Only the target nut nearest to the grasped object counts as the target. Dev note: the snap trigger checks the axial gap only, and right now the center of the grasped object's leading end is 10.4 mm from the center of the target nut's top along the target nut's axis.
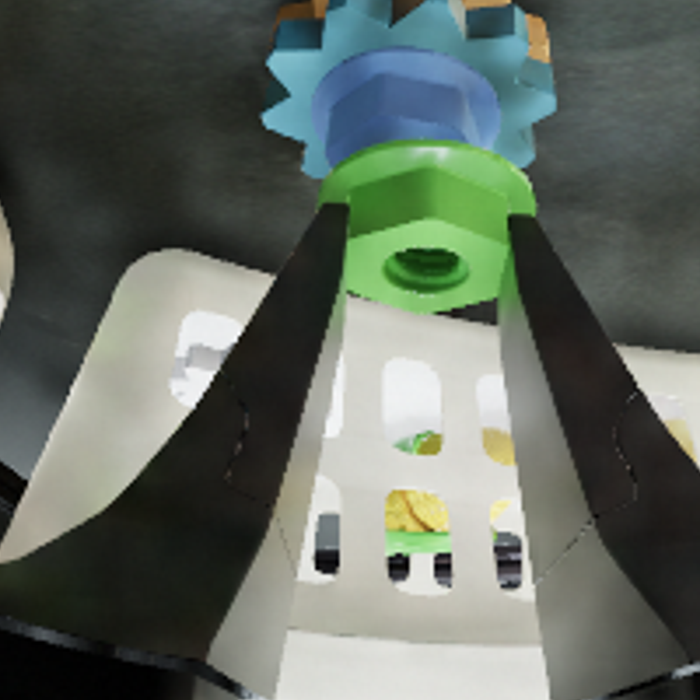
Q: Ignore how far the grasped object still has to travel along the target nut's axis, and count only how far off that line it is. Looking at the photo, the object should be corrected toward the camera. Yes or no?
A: No

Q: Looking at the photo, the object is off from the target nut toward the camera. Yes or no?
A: Yes
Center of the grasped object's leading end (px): (426, 206)
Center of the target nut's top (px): (403, 167)
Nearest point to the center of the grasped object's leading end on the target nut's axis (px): (401, 216)
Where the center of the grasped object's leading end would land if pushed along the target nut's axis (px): (427, 157)
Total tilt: 1°
